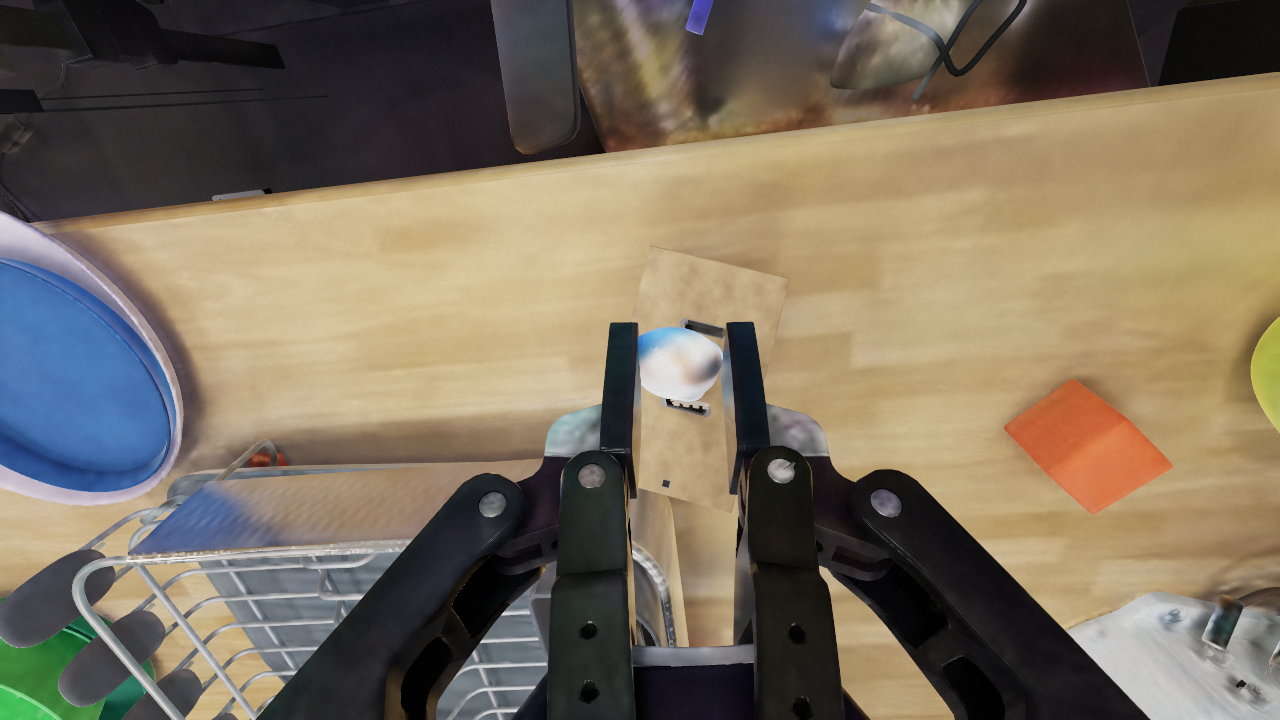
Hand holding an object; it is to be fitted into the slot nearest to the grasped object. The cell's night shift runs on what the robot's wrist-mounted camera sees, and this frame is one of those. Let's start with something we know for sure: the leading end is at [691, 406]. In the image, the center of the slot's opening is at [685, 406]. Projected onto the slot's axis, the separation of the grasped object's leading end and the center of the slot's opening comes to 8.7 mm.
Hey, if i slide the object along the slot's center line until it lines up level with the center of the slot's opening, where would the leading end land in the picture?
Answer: [690, 405]
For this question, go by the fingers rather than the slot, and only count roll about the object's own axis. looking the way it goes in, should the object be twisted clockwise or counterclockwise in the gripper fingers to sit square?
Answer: counterclockwise
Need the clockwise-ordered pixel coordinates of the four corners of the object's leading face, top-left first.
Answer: [674, 402], [708, 406], [708, 409], [673, 405]
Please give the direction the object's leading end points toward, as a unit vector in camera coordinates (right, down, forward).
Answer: [0.12, 0.18, 0.98]
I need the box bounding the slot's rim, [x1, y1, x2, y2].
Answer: [664, 397, 706, 414]
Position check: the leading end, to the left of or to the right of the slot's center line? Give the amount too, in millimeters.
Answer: 3 mm right
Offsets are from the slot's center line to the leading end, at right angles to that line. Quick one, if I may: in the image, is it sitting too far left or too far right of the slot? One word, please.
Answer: right
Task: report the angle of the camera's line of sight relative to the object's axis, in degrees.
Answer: 6
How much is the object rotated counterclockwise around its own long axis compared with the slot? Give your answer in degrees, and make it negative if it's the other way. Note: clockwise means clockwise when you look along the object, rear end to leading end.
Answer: 8
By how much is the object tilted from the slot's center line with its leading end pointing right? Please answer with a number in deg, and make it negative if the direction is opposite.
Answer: 3
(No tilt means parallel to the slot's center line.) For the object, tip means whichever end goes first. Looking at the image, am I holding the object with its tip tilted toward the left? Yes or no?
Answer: No
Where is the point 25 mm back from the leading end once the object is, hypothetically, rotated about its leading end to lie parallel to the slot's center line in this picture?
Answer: [692, 408]
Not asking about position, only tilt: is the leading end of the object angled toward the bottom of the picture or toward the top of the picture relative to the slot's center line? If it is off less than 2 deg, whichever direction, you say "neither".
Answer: Down
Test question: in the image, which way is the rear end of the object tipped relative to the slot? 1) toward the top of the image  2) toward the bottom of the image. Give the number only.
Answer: 1
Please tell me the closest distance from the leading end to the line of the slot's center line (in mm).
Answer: 3
